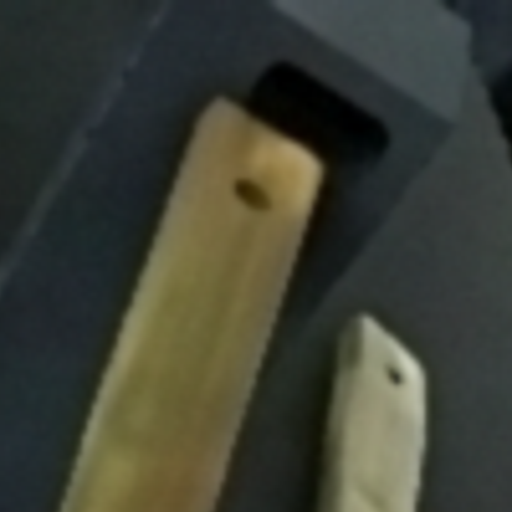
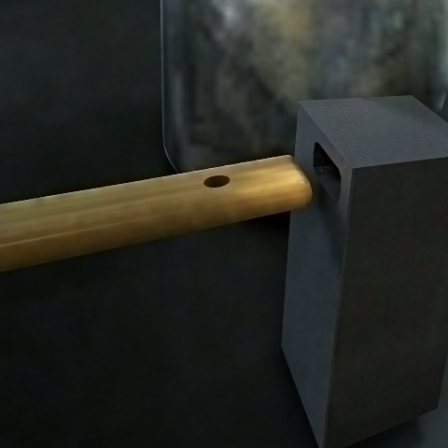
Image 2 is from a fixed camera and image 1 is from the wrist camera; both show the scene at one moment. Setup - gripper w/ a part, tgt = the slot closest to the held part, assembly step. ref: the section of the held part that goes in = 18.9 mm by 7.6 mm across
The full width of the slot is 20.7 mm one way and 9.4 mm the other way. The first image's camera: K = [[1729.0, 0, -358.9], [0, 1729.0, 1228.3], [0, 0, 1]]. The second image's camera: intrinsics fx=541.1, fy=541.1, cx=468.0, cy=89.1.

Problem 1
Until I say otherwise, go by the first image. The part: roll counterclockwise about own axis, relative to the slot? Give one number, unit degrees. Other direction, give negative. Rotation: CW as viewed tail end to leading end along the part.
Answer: 1

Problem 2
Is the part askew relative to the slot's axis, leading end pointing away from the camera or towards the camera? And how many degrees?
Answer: 4 degrees towards

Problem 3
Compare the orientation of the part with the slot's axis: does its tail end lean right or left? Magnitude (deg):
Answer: 1 degree left

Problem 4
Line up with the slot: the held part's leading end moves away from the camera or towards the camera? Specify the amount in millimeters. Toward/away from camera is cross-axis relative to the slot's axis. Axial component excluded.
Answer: 2 mm towards

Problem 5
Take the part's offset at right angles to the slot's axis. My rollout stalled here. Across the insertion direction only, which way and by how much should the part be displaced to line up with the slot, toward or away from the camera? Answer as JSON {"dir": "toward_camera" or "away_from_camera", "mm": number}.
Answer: {"dir": "toward_camera", "mm": 2}
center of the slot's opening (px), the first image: (314, 127)
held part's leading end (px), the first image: (260, 146)
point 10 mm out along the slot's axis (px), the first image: (307, 157)
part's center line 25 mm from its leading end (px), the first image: (229, 237)
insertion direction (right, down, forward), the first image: [0.32, -0.77, 0.56]
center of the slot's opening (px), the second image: (326, 171)
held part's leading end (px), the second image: (303, 178)
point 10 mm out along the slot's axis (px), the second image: (285, 176)
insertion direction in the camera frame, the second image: [0.83, -0.04, 0.56]
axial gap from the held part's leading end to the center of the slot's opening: 4 mm
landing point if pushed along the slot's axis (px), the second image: (318, 176)
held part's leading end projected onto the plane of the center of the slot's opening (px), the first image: (263, 134)

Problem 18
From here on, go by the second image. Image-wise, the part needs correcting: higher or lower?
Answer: Higher

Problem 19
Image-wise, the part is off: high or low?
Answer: Low
